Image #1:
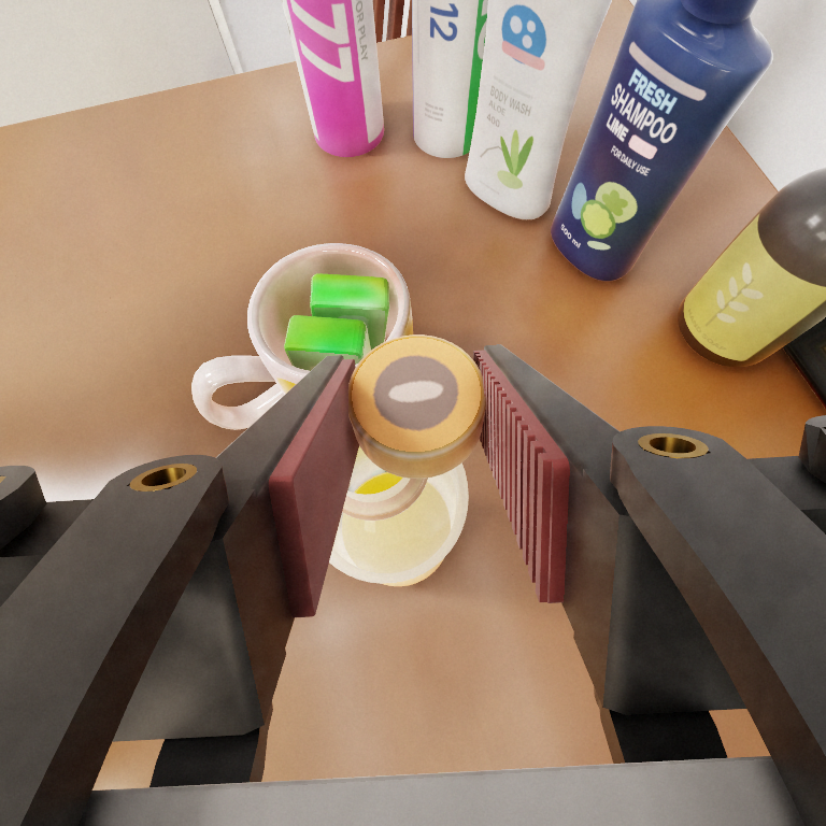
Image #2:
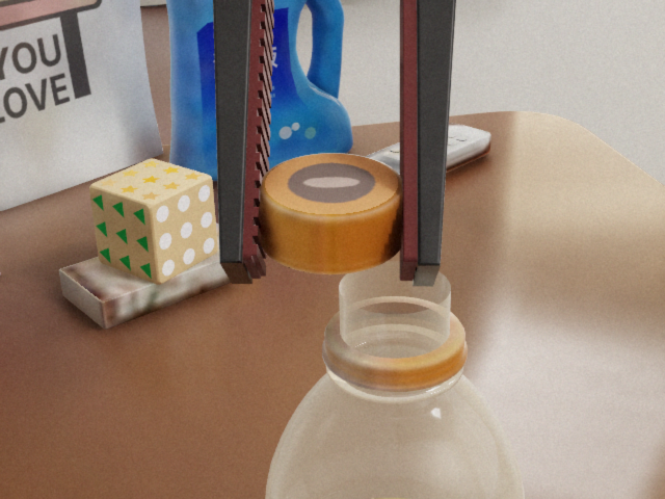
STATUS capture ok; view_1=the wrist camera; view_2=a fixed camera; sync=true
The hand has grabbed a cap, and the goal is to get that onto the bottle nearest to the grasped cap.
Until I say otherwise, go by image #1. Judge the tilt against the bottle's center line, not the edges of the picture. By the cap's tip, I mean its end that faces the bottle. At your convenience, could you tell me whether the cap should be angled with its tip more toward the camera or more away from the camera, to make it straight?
Away
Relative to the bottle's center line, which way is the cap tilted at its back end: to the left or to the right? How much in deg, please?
1° left
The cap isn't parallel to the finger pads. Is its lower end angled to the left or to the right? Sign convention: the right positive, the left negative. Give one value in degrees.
0
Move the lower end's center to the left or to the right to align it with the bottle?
left
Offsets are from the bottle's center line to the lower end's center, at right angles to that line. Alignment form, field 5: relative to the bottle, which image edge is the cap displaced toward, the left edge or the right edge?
Right edge
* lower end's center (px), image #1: (417, 416)
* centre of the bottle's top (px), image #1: (371, 458)
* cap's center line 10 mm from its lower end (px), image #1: (416, 398)
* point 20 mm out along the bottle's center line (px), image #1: (364, 438)
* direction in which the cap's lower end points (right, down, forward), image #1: [0.04, 0.43, 0.90]
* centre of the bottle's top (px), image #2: (394, 328)
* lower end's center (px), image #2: (331, 236)
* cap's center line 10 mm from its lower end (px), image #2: (331, 197)
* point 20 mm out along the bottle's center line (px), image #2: (394, 253)
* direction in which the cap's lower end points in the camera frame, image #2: [0.01, 0.86, 0.51]
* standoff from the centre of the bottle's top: 26 mm
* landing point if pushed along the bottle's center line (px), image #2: (334, 335)
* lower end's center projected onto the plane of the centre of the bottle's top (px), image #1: (418, 446)
